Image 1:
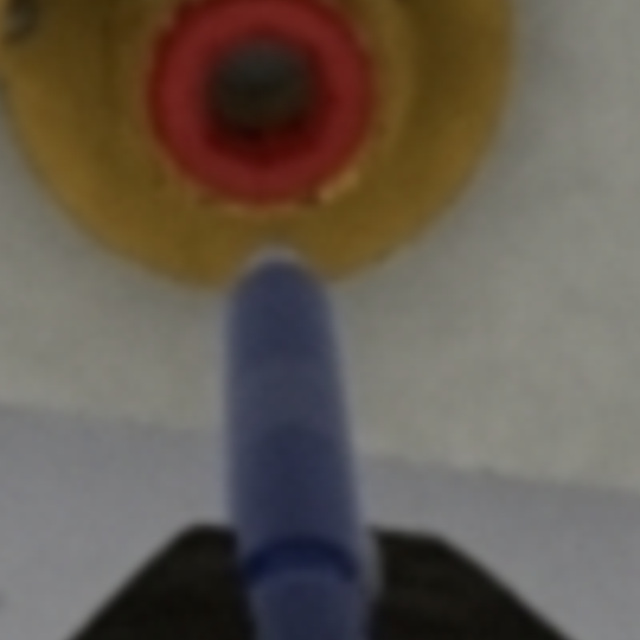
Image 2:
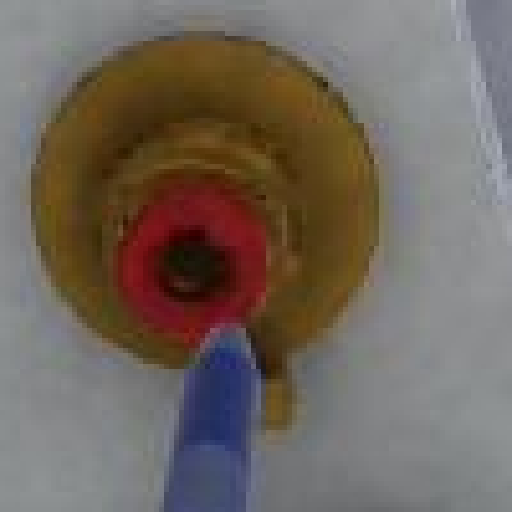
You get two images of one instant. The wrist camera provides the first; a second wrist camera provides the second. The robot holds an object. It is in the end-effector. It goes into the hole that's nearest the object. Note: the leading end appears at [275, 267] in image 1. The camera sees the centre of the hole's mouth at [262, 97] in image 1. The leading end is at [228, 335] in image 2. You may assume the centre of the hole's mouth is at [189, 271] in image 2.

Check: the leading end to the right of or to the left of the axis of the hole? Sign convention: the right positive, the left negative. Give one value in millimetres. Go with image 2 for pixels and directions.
5.6
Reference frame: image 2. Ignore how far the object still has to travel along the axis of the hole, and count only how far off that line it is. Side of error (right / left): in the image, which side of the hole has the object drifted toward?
Right
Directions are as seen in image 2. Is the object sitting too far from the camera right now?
No
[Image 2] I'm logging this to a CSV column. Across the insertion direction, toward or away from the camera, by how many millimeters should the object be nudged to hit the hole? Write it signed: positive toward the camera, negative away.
-4.6
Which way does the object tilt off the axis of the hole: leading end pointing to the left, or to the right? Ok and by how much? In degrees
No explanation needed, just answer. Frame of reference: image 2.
1 degree left
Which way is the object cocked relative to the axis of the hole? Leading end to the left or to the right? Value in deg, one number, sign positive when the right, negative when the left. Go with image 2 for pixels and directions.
-1
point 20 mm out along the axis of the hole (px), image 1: [268, 159]
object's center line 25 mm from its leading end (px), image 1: [284, 387]
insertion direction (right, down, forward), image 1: [-0.03, -0.27, 0.96]
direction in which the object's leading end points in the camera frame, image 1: [-0.02, -0.29, 0.96]
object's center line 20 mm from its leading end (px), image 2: [215, 431]
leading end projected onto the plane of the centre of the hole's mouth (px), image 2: [245, 245]
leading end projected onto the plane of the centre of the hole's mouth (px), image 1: [266, 187]
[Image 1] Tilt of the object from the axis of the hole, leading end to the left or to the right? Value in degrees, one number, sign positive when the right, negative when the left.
0
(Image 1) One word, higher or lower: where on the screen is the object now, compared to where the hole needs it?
lower
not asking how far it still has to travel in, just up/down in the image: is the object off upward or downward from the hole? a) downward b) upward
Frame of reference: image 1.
a
